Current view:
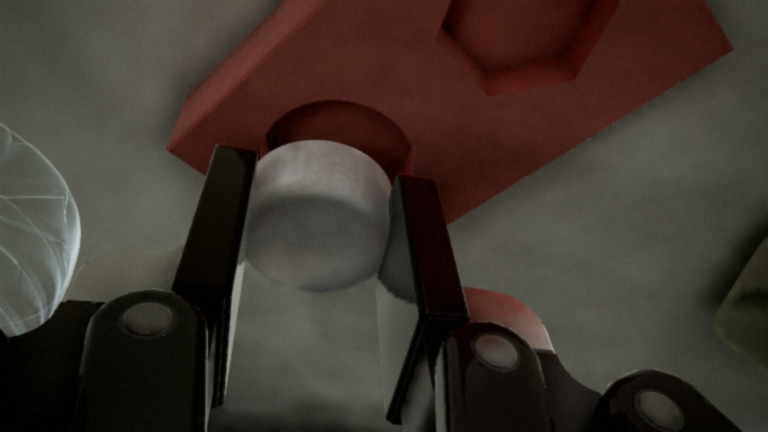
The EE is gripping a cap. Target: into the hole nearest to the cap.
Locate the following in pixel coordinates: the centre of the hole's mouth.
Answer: x=337, y=164

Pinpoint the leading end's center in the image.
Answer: x=320, y=197

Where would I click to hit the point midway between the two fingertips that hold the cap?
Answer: x=319, y=205

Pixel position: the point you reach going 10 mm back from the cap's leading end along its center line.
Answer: x=315, y=236

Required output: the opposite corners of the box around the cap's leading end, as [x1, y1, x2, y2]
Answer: [247, 140, 392, 247]

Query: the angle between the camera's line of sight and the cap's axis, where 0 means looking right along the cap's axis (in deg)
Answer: 43°

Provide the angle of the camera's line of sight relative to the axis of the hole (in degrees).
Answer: 40°

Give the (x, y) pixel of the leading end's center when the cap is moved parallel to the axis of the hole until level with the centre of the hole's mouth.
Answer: x=322, y=179

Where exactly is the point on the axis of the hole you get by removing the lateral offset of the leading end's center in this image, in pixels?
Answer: x=335, y=182

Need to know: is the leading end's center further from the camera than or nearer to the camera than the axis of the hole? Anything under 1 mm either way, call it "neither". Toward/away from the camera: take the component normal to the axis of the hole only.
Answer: further

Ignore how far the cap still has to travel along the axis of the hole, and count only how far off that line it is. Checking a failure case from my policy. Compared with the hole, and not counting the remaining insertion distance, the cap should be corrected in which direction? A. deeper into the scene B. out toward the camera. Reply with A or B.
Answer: B

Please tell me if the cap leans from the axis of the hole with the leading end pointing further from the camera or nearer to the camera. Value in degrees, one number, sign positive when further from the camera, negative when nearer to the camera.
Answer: 0
